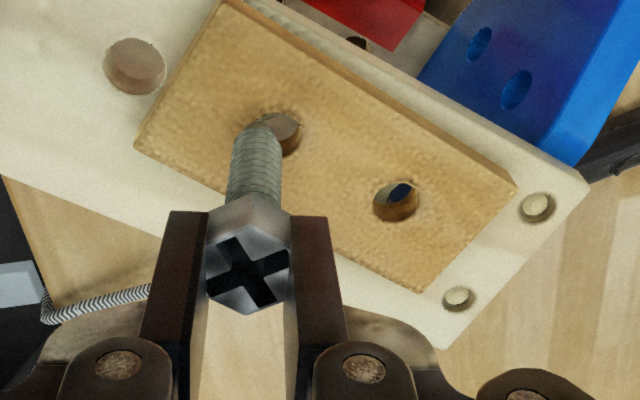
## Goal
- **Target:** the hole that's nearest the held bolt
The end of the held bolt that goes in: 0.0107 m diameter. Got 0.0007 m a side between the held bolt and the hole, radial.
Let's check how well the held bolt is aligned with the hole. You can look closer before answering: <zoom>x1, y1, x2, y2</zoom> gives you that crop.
<zoom>140, 70, 320, 250</zoom>
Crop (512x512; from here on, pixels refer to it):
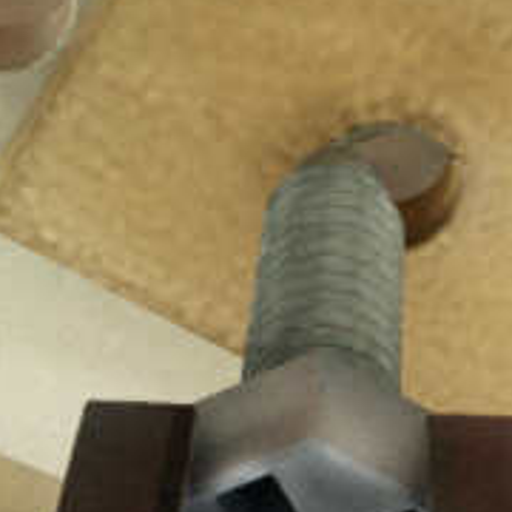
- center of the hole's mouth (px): (387, 190)
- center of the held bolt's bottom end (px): (337, 182)
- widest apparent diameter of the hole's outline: 146 px
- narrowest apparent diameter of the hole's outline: 130 px
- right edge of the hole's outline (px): (460, 185)
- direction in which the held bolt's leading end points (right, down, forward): [-0.04, -0.54, 0.84]
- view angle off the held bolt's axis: 27.3°
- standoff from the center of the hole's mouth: 2.6 mm
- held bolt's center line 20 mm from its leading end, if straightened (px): (342, 309)
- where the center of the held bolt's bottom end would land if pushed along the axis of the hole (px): (336, 167)
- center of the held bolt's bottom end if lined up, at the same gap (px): (388, 205)
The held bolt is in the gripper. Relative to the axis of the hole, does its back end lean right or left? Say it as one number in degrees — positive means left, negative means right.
3.2
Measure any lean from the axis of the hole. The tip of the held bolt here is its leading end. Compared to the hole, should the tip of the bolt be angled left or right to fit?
Left.
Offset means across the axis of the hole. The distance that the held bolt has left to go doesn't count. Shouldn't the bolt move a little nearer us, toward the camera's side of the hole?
No
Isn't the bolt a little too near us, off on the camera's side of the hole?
Yes
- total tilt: 3.2°
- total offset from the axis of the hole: 4.6 mm
